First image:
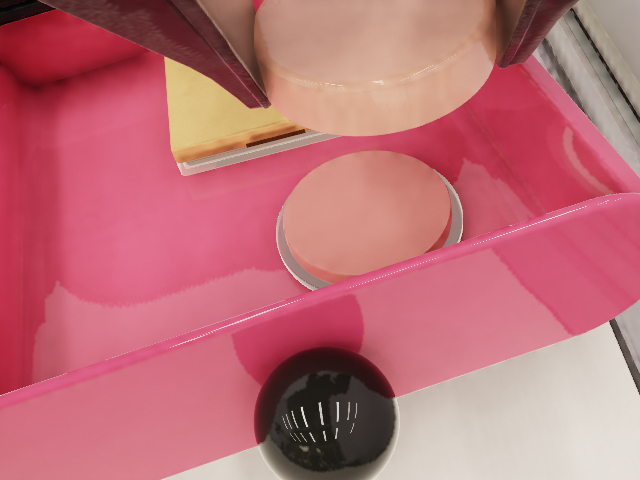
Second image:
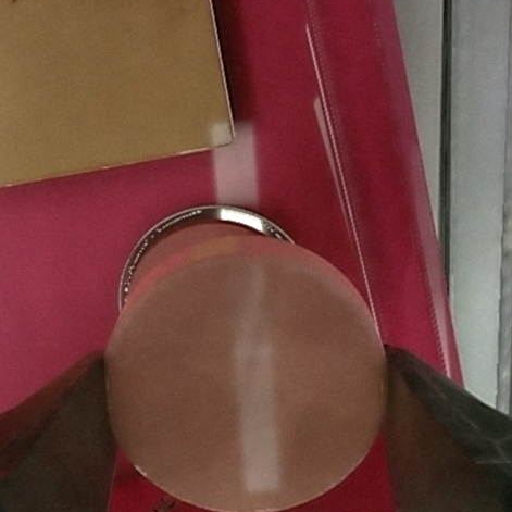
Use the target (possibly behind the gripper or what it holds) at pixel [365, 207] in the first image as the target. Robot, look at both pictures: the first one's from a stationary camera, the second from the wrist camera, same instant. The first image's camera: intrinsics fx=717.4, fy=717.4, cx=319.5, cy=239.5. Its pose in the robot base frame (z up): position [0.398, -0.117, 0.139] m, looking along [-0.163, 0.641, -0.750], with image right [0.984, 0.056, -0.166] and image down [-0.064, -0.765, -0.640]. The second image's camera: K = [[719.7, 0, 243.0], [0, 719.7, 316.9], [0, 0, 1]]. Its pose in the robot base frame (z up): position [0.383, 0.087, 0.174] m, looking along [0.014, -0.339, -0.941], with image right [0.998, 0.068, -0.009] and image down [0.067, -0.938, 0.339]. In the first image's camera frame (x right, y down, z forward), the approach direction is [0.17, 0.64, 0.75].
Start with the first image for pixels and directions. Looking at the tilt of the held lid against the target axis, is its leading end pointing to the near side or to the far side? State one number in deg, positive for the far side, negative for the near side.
0
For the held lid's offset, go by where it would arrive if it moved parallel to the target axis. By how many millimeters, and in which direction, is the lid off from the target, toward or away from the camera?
3.8 mm away from the camera
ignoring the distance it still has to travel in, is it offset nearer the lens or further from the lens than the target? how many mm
further from the lens, 3.8 mm
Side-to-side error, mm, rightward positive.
8.6 mm
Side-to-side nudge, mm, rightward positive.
-8.6 mm
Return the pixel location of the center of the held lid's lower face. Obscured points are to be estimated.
(376, 57)
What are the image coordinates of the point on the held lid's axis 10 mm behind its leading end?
(371, 21)
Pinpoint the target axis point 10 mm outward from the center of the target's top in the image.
(360, 182)
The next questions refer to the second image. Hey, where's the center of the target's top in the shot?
(215, 310)
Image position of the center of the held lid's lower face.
(245, 366)
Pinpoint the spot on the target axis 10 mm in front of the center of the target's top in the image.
(214, 323)
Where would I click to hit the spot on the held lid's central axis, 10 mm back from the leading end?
(244, 386)
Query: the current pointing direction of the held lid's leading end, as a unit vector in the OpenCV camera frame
[0.02, -0.34, 0.94]
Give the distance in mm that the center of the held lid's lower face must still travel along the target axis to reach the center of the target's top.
47.0 mm
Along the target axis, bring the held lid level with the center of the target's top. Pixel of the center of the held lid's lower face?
(246, 296)
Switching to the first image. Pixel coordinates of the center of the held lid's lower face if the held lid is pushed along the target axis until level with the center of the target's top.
(393, 193)
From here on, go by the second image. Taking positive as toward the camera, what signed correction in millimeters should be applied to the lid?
-4.9 mm
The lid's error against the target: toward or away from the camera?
Toward
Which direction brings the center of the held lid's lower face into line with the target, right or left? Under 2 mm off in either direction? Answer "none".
Left
